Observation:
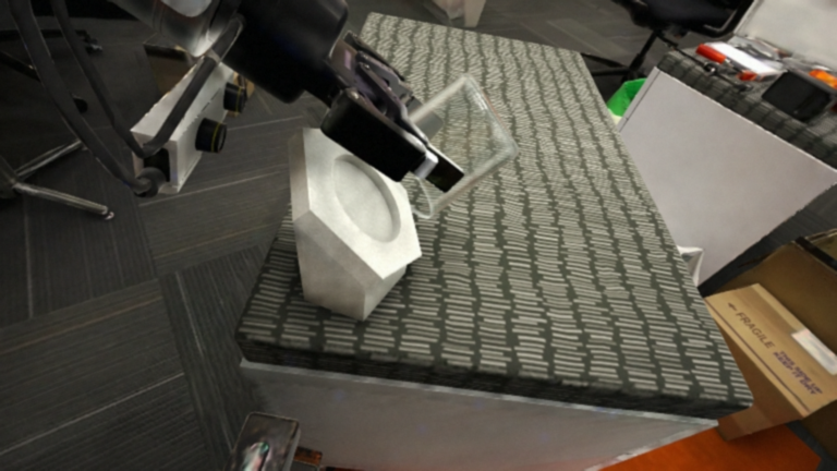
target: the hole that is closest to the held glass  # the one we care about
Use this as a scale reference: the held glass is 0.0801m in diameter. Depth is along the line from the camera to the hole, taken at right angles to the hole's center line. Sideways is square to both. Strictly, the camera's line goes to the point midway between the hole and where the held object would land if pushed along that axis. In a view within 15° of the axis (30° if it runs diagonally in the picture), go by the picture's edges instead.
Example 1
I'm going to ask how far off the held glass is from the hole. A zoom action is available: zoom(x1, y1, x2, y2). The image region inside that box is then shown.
zoom(270, 0, 550, 280)
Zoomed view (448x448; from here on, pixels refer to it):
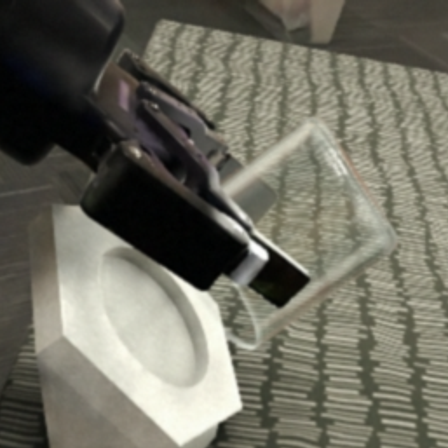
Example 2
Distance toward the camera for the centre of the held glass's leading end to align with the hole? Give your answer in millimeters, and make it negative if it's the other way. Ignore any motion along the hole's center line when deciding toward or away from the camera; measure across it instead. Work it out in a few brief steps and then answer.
Leading end at [212, 286], hole at [157, 316]
Gap along the axis ≈ 30.0 mm
Pushed straight in, it lands at [170, 313]
Its miss has a component of 12.4 px away from the camera
Scale that way ≈ 0.89 px/mm
Offset = 12.4 / 0.89 = 13.9 mm
Answer: +13.9
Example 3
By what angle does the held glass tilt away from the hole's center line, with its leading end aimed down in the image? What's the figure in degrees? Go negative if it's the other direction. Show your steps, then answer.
Leading end at [212, 286]
50 mm back along its center line: [289, 230]
If it were straight, that would be at [290, 235]
The difference has a component of 5.1 px up in the image
At about 2.03 px/mm, that's 5.1 / 2.03 = 2.5 mm
Its rear end leans asin(2.5 / 50) = 3° that way, so its leading end points down in the image
Answer: +3
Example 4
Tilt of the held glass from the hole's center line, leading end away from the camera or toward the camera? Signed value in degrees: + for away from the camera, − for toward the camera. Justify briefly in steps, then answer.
If it were straight, the held glass would be seen about 66° from end-on
It's seen about 74° from end-on
Its rear end leans 74 - 66 = 8° away from the camera, so its leading end points toward the camera
Answer: -8
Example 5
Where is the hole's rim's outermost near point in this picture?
[120, 339]
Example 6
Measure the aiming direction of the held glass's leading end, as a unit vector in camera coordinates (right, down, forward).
[-0.79, 0.51, 0.33]
